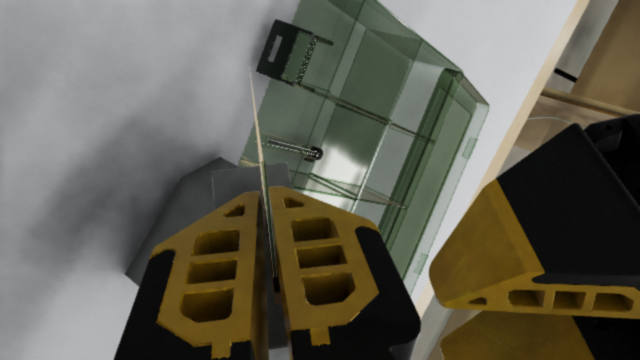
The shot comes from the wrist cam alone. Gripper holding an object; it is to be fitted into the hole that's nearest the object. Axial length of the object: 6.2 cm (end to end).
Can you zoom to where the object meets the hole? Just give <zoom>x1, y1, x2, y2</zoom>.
<zoom>110, 60, 410, 360</zoom>
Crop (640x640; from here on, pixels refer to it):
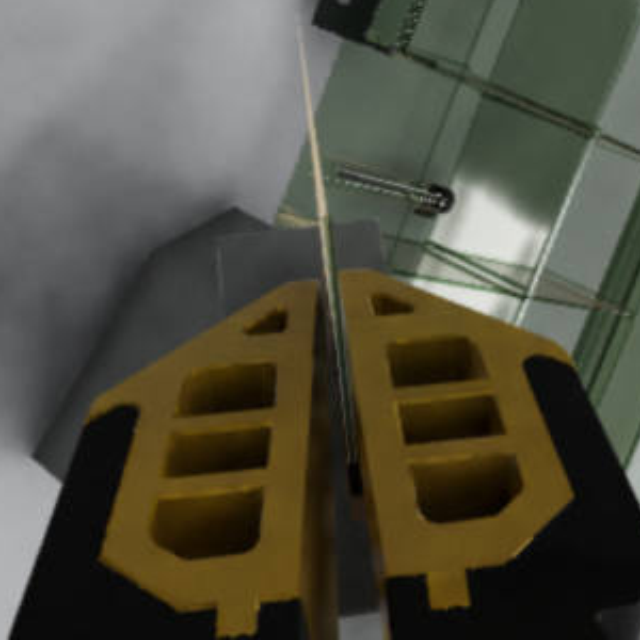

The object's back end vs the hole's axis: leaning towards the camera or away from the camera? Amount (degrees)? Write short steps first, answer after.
Leading end at (340, 364)
50 mm back along its center line: (318, 160)
If it were straight, that would be at (323, 220)
The difference has a component of 64.1 px away from the camera
At about 6.52 px/mm, that's 64.1 / 6.52 = 9.8 mm
Its back end leans asin(9.8 / 50) = 11° that way, so its leading end points towards the camera
Answer: 11° away
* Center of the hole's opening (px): (345, 381)
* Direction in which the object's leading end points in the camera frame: [-0.02, 0.62, 0.78]
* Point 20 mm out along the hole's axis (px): (340, 335)
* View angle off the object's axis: 33°
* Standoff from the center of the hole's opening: 8.0 mm
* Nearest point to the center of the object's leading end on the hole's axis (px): (343, 364)
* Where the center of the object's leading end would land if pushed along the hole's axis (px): (342, 382)
